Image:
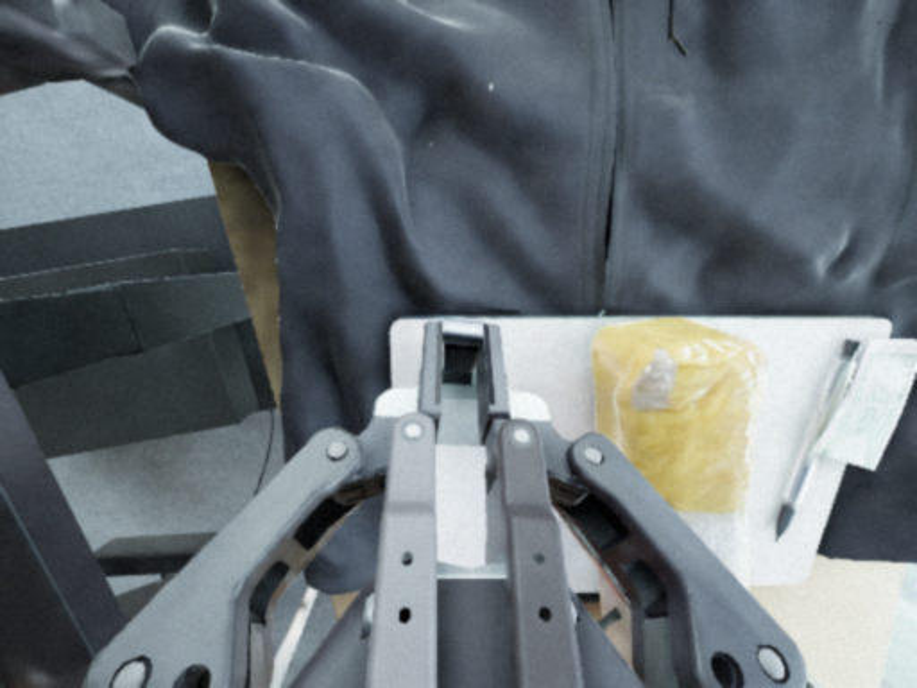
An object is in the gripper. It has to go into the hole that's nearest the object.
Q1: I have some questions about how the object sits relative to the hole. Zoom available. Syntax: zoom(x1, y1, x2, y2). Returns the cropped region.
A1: zoom(350, 260, 530, 440)
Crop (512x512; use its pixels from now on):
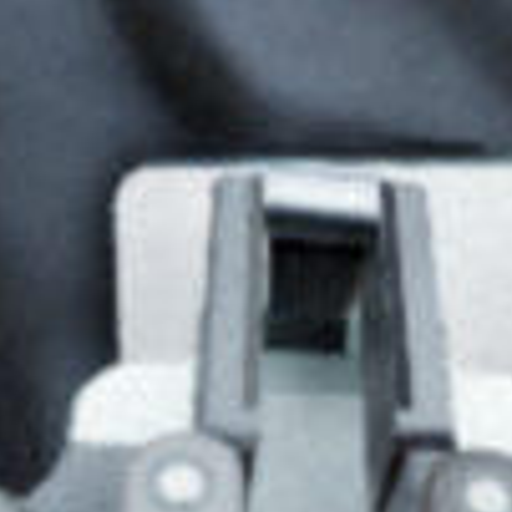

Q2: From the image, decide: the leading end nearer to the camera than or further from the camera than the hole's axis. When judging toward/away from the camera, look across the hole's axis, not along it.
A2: nearer

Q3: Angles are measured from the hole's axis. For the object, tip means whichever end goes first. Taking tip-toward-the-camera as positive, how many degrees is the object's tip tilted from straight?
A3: -22 degrees

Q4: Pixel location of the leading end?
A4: [312, 292]

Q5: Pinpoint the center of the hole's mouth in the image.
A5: [305, 330]

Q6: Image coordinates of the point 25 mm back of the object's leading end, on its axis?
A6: [323, 189]

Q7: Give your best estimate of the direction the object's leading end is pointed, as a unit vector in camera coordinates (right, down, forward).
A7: [-0.05, 0.55, 0.83]

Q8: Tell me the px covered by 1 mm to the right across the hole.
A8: 6.5

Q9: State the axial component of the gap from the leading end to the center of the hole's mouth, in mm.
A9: 11 mm

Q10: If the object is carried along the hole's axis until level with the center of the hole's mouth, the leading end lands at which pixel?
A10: [306, 350]

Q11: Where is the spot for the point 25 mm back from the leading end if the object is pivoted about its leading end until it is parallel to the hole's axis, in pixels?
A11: [327, 139]

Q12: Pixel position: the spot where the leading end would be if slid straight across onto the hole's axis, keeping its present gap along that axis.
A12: [310, 273]
